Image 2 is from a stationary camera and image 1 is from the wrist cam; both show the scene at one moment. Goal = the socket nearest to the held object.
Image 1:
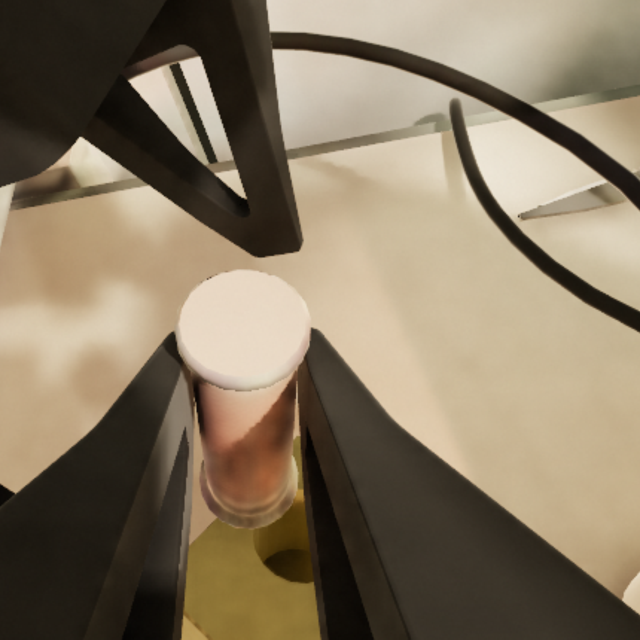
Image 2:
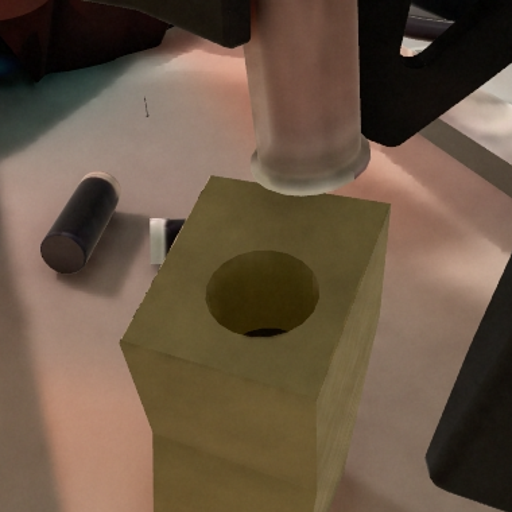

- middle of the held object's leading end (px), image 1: [248, 480]
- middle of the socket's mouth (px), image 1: [301, 533]
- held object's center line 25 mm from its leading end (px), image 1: [246, 417]
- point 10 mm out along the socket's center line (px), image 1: [303, 508]
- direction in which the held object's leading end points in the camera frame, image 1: [0.02, 0.67, 0.74]
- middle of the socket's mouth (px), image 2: [261, 291]
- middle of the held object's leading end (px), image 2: [309, 164]
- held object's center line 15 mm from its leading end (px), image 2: [302, 81]
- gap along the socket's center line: 25 mm
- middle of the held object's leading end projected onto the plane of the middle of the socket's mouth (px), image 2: [311, 261]
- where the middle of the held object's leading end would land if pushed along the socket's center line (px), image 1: [248, 546]

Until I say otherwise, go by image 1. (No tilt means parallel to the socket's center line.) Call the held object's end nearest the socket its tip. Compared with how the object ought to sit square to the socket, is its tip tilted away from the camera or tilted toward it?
Away from the camera

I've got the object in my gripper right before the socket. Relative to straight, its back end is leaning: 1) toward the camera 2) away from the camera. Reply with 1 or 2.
1

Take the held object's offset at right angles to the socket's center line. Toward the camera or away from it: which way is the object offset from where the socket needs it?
Toward

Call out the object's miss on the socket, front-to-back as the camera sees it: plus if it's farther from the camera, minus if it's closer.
-4 mm

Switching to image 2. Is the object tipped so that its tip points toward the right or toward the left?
Its tip points toward the right.

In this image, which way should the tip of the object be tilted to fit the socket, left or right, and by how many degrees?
Left, 2 degrees
